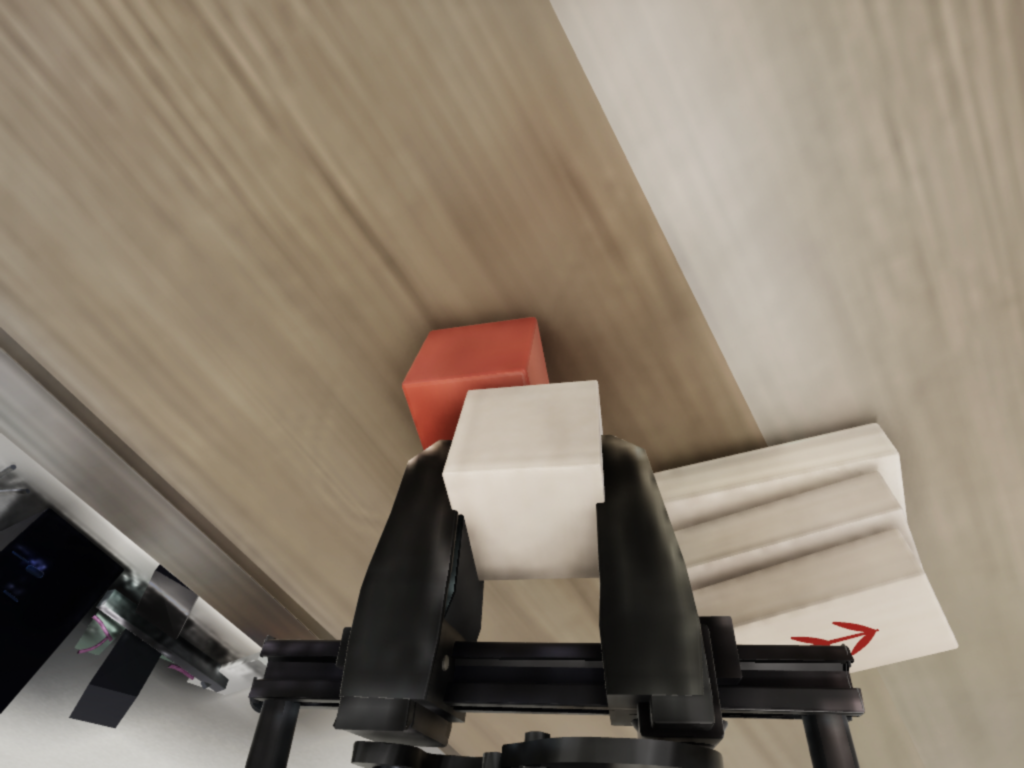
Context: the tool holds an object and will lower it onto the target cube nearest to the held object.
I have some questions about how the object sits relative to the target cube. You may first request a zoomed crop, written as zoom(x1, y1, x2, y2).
zoom(350, 260, 850, 760)
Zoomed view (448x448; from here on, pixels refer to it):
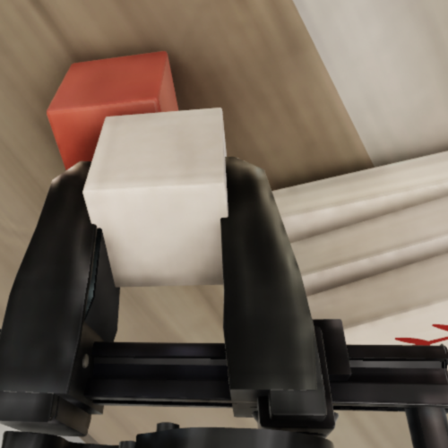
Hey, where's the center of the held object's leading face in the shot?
(170,158)
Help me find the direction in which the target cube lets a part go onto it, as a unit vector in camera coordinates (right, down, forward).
[0.12, -0.52, 0.85]
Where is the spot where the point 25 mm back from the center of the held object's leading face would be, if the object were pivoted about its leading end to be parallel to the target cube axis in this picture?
(161,227)
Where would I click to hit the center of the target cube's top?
(112,152)
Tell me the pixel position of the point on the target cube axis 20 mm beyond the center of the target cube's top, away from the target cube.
(97,203)
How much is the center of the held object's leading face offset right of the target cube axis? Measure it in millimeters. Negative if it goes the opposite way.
14.7
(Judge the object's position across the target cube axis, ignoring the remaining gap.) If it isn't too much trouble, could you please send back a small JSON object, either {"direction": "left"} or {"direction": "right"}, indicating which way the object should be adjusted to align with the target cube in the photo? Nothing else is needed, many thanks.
{"direction": "left"}
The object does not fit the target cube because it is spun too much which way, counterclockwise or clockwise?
clockwise
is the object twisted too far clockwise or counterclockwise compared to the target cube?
clockwise
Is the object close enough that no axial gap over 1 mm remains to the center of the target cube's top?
yes
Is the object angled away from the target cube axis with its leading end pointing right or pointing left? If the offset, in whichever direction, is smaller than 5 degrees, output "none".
none
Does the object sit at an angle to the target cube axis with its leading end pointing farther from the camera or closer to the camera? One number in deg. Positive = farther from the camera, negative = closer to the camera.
0
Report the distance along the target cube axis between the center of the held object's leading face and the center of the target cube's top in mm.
0.6 mm
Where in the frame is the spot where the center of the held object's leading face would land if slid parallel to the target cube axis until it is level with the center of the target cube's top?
(170,157)
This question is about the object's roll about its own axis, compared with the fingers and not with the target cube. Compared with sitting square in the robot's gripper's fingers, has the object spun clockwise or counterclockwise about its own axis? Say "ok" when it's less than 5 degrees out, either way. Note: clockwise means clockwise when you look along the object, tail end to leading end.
ok
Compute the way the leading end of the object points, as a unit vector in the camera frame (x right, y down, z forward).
[0.10, -0.52, 0.85]
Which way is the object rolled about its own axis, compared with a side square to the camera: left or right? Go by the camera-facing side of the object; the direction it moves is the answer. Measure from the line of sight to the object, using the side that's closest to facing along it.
left
